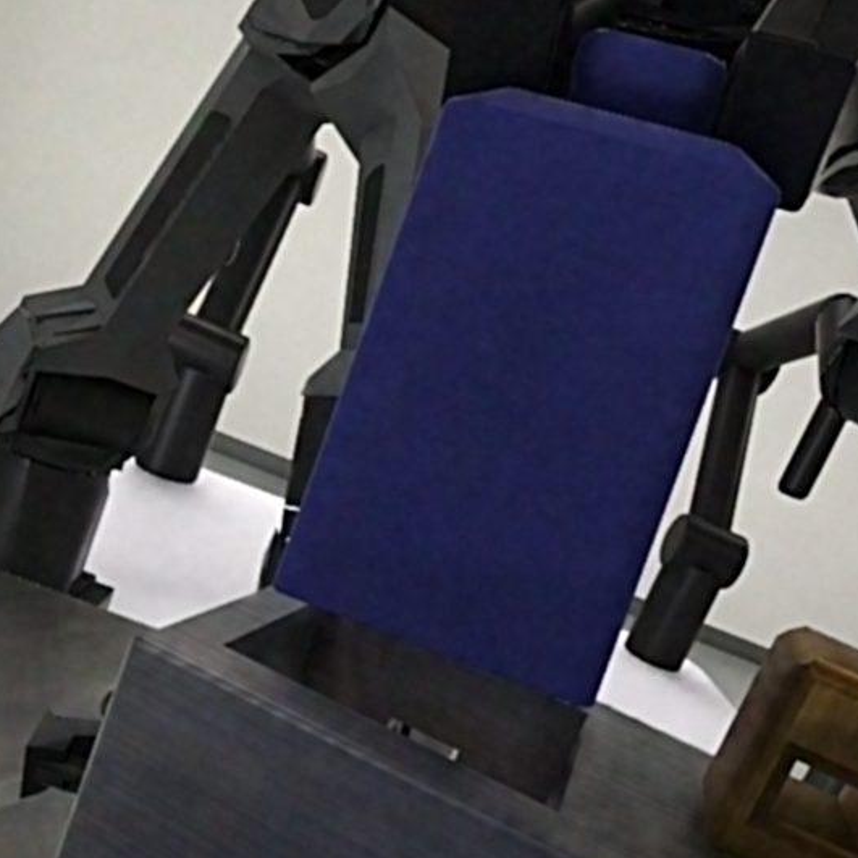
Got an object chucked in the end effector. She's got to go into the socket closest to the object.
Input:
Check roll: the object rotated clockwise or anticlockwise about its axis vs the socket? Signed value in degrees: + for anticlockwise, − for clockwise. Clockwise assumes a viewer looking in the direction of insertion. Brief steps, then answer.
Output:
Across its bottom, its midline runs from (309, 593) to (594, 700)
Matched to the socket, that would run from (309, 593) to (594, 700)
So it's rolled about 0°
Answer: 0
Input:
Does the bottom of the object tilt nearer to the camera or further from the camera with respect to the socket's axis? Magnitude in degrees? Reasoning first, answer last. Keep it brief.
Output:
If it were straight, the object would be seen about 74° from end-on
It's seen about 86° from end-on
Its back end leans 86 - 74 = 12° further from the camera, so its bottom points nearer to the camera
Answer: nearer, 12 deg
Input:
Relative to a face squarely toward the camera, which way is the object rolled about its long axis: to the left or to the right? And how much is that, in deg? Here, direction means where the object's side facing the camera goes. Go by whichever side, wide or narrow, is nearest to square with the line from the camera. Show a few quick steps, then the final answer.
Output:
Across its bottom, its midline runs from (309, 593) to (594, 700)
Square to the camera, that would run from (304, 592) to (593, 698)
So it's rolled about 8° to the left
Answer: left, 8 deg
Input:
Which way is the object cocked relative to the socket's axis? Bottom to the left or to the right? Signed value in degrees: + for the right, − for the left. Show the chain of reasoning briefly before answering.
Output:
Bottom at (447, 645)
50 mm back along its center line: (565, 320)
If it were straight, that would be at (590, 316)
The difference has a component of 21.5 px to the left
At about 7.18 px/mm, that's 21.5 / 7.18 = 3.0 mm
Its back end leans asin(3.0 / 50) = 3° that way, so its bottom points to the right
Answer: 3
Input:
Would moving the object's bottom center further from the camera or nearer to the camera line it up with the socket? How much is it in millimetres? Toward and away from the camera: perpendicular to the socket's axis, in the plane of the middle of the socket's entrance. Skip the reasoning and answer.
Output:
nearer, 0.3 mm
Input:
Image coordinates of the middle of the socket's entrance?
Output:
(428, 683)
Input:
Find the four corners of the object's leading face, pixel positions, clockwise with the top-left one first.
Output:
(262, 587), (344, 597), (596, 691), (592, 711)
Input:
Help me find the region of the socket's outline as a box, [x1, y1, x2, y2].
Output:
[224, 592, 590, 810]
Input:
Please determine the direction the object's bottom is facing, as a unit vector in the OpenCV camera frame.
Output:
[-0.34, 0.94, 0.03]
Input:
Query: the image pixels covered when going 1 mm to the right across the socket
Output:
6.8
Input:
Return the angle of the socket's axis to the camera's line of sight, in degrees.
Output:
72 deg
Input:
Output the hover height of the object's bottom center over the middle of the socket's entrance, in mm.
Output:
6.4 mm
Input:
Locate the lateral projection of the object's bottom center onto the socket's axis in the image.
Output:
(445, 644)
